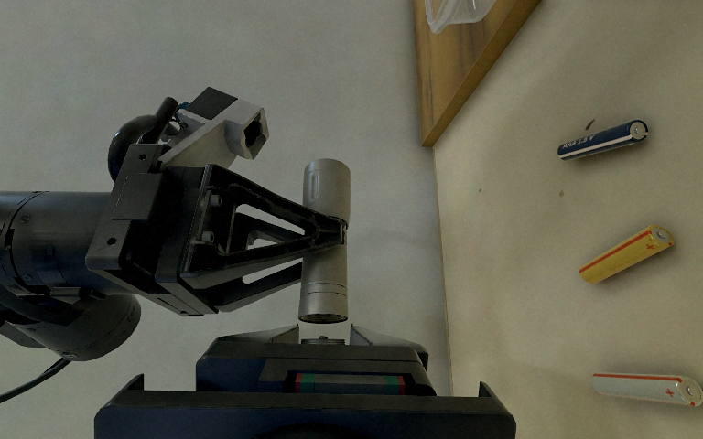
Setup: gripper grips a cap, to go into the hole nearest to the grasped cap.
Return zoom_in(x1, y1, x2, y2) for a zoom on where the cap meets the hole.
zoom_in(280, 280, 380, 380)
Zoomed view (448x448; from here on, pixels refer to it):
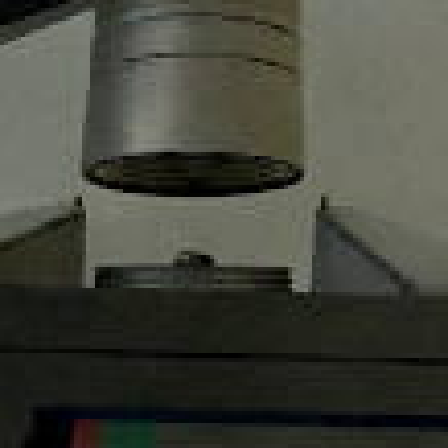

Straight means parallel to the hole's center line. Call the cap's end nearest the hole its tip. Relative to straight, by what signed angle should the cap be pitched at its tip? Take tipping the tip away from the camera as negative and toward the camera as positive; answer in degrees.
-7°

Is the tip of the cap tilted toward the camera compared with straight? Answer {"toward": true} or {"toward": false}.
{"toward": true}

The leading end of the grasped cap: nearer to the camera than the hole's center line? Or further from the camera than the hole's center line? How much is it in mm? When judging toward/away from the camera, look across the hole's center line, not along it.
Hard to tell from this view: somewhere between 2.0 mm further and 12.0 mm further. A closer look or another angle would help.

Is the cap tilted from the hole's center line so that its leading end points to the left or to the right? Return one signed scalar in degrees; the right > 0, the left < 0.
+1
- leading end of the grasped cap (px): [194, 250]
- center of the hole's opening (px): [194, 176]
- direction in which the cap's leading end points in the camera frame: [0.00, -0.93, 0.38]
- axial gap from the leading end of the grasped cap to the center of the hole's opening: 7.2 mm
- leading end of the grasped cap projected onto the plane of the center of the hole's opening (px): [196, 188]
